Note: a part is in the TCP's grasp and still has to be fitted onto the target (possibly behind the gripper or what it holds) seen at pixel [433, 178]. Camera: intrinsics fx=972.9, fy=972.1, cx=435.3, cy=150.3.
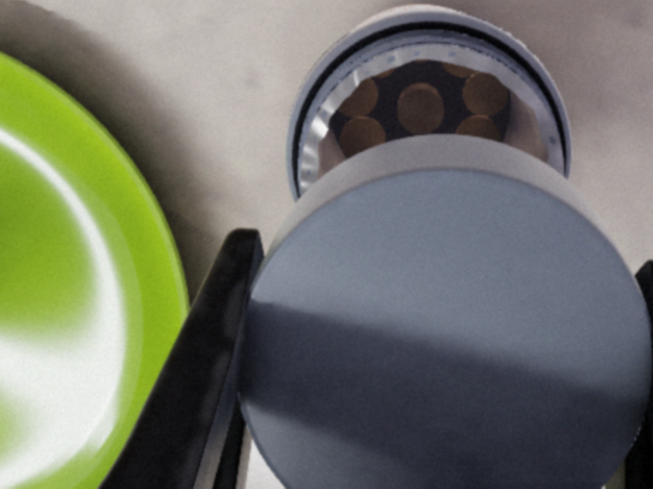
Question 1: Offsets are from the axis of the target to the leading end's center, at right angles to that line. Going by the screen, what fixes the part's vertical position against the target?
Bring it higher

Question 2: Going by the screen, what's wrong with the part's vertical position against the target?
It's low

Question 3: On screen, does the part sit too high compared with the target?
No

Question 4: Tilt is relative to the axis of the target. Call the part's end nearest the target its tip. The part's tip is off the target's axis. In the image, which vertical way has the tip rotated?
Up

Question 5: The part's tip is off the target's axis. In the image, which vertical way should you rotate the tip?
Down
